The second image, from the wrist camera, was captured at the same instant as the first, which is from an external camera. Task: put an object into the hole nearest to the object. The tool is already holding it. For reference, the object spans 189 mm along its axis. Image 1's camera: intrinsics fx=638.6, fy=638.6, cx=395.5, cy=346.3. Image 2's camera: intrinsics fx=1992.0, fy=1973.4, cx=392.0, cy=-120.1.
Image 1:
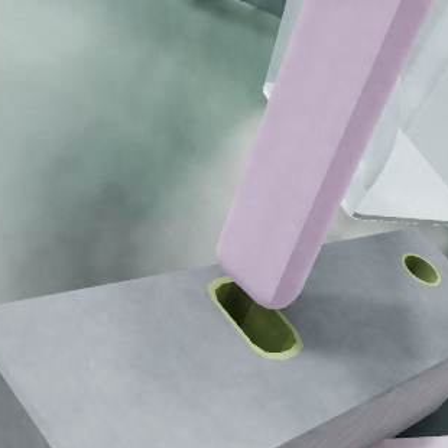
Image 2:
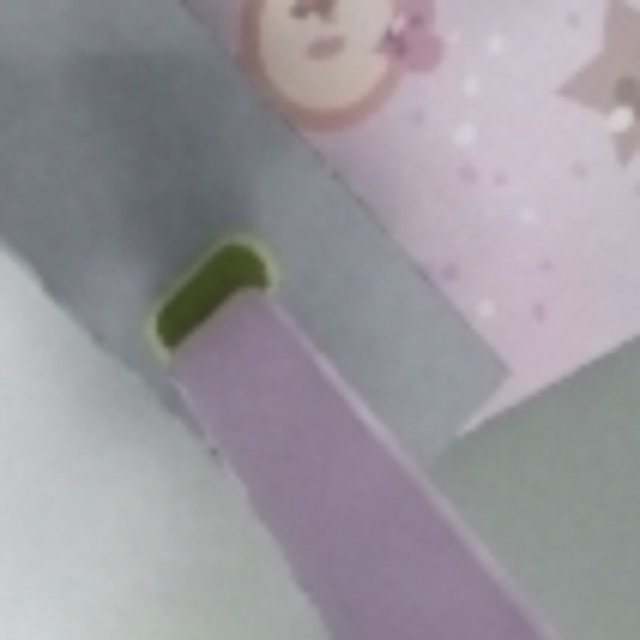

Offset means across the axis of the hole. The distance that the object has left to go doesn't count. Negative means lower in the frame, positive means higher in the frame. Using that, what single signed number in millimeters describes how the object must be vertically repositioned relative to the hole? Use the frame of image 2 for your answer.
+3 mm

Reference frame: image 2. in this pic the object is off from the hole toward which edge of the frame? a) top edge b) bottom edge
b

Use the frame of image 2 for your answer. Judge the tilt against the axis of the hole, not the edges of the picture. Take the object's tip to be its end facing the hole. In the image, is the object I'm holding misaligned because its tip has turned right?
Yes

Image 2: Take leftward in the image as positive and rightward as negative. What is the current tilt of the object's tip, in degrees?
-7°

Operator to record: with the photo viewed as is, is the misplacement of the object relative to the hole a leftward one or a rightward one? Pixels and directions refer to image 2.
Leftward

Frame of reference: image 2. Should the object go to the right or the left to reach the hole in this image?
The right

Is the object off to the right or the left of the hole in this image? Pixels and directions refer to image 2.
The left

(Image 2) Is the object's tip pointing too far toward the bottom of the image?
No
